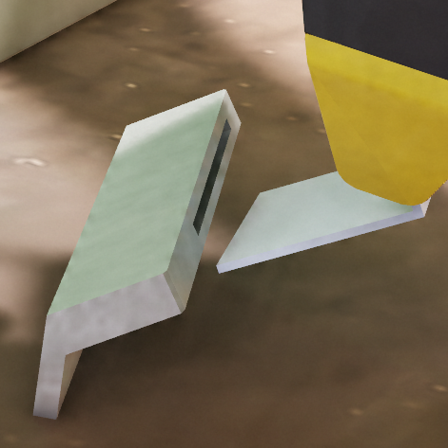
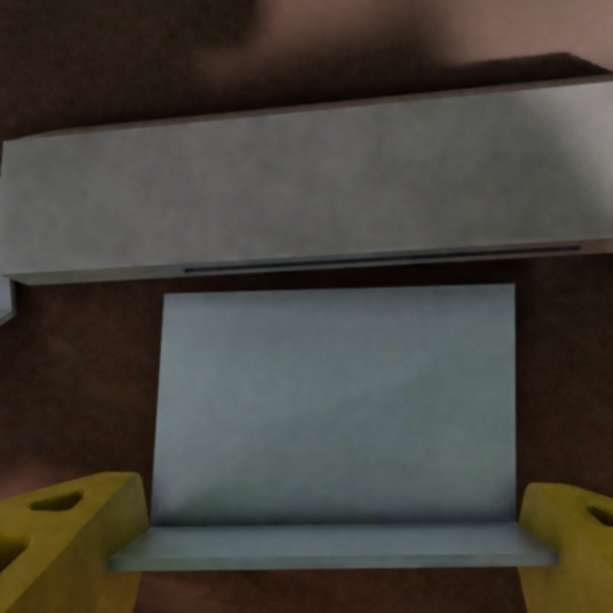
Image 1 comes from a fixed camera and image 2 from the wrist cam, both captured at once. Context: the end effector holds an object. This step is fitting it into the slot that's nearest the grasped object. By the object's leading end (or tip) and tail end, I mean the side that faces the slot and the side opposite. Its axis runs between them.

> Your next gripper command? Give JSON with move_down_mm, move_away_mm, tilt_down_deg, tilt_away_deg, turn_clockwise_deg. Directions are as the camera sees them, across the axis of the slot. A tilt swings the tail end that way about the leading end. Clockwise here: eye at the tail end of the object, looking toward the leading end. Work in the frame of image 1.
{"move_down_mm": -11.6, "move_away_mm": 3.0, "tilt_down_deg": -4, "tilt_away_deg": -1, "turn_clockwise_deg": -8}
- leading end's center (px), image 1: [240, 231]
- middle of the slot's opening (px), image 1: [213, 174]
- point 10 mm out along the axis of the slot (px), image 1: [262, 155]
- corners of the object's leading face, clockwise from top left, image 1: [259, 193], [262, 200], [218, 273], [216, 265]
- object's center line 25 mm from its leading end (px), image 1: [369, 193]
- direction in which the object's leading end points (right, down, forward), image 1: [-0.94, 0.28, 0.19]
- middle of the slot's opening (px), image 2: [371, 259]
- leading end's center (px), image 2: [337, 289]
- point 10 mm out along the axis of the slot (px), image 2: [374, 328]
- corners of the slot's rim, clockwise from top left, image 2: [178, 268], [584, 245], [580, 250], [184, 272]
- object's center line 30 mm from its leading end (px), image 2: [343, 481]
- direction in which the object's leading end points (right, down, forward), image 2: [-0.02, -0.99, 0.13]
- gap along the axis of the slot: 1.8 mm
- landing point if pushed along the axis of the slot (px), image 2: [337, 278]
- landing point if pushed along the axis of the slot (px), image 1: [231, 234]

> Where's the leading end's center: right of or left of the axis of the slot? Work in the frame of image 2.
left
